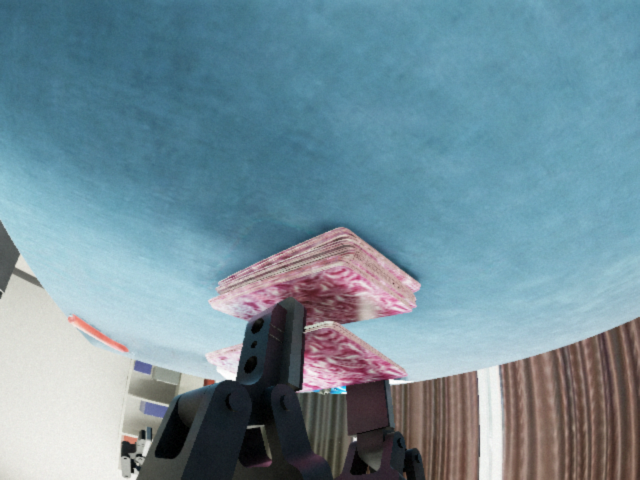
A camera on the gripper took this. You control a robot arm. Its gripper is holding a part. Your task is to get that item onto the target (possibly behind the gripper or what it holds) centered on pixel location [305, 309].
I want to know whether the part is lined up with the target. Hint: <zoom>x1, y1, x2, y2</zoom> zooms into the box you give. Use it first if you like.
<zoom>130, 90, 500, 460</zoom>
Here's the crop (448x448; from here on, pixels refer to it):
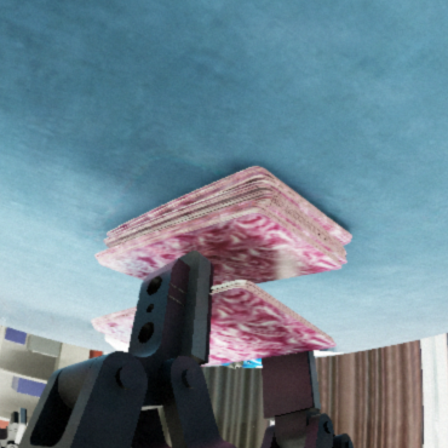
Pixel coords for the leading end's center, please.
(207, 332)
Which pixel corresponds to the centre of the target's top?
(211, 266)
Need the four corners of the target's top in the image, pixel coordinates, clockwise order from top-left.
(92, 260), (257, 206), (345, 266), (188, 296)
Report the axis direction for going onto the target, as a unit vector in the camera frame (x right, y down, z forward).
[0.06, -0.84, 0.54]
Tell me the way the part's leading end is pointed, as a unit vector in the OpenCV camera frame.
[0.13, -0.72, 0.69]
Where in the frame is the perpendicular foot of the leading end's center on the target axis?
(206, 328)
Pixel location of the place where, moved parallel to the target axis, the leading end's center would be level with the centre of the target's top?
(212, 273)
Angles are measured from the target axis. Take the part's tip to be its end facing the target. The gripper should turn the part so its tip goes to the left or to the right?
So the tip goes to the left.
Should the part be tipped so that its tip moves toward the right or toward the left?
Its tip should move toward the left.
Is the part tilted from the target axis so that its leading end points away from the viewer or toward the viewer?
away
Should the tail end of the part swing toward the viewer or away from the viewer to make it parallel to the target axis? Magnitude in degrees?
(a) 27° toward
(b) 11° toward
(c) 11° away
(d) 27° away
c
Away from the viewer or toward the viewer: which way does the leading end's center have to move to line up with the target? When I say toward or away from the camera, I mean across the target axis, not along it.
toward
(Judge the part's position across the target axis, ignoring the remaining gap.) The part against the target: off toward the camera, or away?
away
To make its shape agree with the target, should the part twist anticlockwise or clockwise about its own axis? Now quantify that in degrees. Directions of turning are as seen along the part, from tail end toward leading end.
clockwise, 1°
